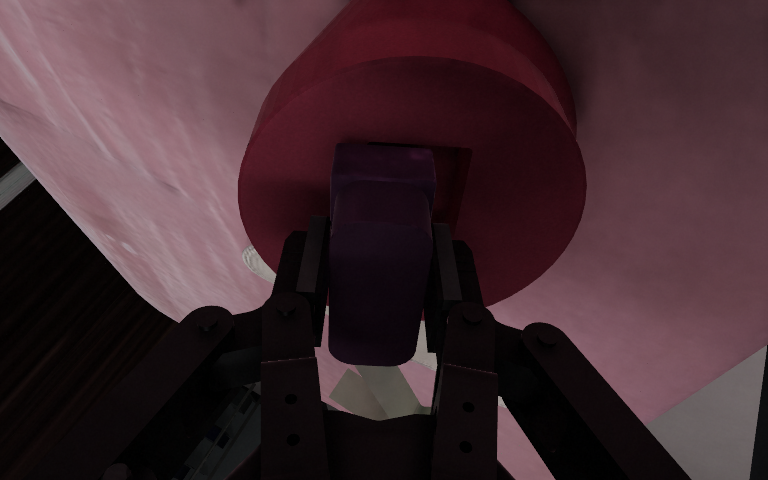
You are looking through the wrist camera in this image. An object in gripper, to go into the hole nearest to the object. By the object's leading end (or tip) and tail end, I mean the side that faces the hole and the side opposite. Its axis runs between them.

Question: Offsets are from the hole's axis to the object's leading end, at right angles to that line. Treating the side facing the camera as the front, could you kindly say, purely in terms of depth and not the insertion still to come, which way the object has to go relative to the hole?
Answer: Toward the back
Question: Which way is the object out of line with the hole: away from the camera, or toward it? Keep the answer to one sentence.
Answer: It is out of line toward the camera.
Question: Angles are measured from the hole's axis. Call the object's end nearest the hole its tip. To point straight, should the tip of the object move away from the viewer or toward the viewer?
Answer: toward
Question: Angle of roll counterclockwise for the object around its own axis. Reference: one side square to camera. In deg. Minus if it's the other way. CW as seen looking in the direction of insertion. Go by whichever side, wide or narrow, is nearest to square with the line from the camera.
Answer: -3
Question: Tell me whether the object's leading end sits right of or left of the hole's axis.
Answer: left
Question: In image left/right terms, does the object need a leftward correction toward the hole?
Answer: No
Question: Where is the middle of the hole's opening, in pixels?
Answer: (410, 219)
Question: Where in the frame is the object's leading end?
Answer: (377, 224)
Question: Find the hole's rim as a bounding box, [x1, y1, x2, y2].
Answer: [359, 141, 473, 280]
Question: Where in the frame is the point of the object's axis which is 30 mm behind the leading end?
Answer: (376, 282)
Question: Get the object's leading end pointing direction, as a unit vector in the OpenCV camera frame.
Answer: [0.00, -0.62, 0.78]
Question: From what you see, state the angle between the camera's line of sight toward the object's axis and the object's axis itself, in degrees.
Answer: 37 degrees
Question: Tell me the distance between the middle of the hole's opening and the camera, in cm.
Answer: 19.6 cm
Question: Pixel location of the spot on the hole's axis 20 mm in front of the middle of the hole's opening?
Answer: (411, 258)
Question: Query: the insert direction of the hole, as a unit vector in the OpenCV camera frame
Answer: [0.01, -0.70, 0.71]
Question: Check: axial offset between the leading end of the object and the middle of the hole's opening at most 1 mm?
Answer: no
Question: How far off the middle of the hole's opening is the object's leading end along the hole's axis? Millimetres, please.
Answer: 7 mm
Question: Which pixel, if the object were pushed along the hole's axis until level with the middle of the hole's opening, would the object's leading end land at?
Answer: (378, 211)
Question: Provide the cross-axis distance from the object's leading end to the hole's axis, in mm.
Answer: 12 mm
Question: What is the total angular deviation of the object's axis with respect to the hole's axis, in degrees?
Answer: 6 degrees
